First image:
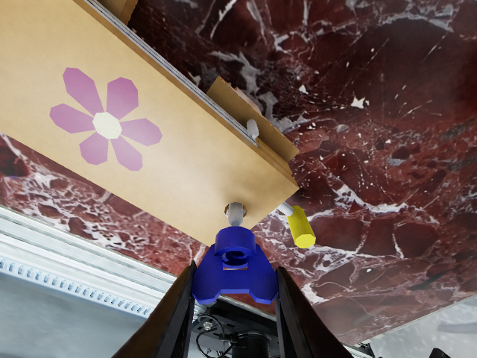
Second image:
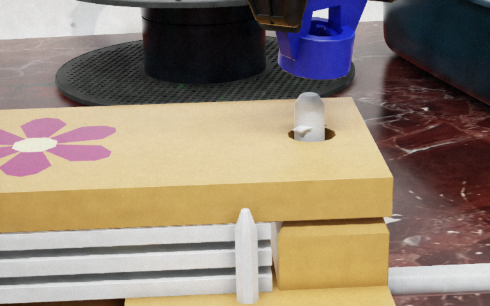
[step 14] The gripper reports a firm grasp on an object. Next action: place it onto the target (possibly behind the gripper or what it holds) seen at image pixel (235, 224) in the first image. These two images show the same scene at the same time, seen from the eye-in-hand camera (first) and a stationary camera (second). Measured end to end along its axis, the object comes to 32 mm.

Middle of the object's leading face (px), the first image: (235, 237)
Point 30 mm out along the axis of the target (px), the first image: (234, 271)
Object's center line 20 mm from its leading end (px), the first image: (235, 274)
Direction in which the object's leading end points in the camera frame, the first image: [-0.01, -0.63, 0.78]
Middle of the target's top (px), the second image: (309, 94)
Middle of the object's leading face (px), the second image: (313, 67)
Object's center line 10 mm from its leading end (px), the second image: (317, 35)
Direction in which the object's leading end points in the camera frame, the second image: [-0.08, 0.90, 0.43]
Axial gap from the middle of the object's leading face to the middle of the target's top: 0.0086 m
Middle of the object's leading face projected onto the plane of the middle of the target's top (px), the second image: (313, 95)
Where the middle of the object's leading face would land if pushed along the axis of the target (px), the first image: (235, 226)
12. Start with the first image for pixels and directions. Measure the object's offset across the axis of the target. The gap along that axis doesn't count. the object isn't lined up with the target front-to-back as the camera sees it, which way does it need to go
forward, toward the camera
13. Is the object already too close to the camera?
No
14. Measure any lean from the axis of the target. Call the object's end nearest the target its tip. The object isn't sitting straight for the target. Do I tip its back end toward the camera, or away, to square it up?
Toward
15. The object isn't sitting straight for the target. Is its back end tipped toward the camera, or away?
Away
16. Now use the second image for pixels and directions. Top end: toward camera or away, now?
toward
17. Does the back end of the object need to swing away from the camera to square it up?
Yes
